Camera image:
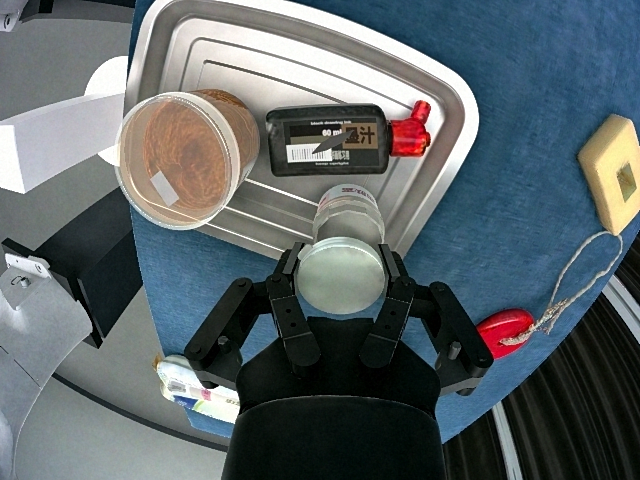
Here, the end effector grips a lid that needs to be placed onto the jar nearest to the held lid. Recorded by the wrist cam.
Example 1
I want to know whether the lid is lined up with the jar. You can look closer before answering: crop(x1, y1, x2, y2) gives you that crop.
crop(230, 190, 370, 330)
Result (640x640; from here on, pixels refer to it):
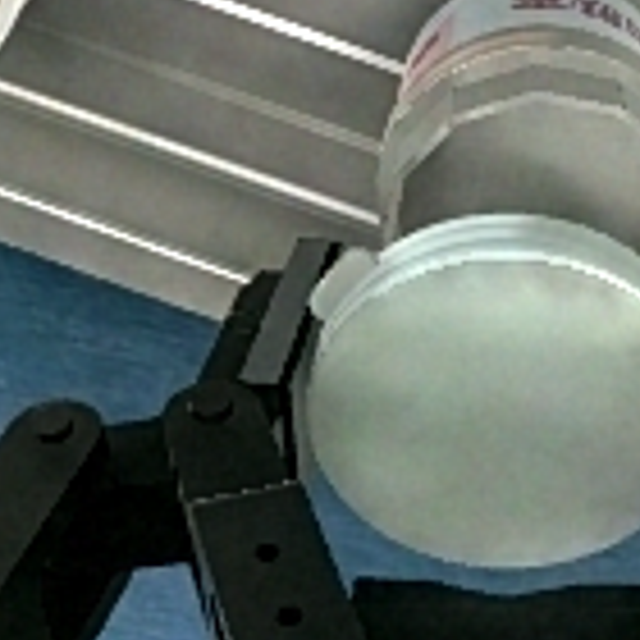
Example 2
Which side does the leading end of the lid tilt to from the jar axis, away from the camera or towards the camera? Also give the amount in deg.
Away, 1.3 degrees
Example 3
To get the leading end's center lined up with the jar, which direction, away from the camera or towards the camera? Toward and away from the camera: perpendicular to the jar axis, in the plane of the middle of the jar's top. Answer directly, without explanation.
Towards
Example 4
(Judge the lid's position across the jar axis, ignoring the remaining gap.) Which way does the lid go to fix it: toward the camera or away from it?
Toward the camera, 11.4 mm.
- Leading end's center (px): (507, 379)
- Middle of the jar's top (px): (543, 238)
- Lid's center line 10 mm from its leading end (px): (506, 425)
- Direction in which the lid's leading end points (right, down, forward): [0.07, -0.50, 0.86]
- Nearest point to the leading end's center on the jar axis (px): (546, 310)
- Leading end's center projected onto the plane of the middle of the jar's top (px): (508, 304)
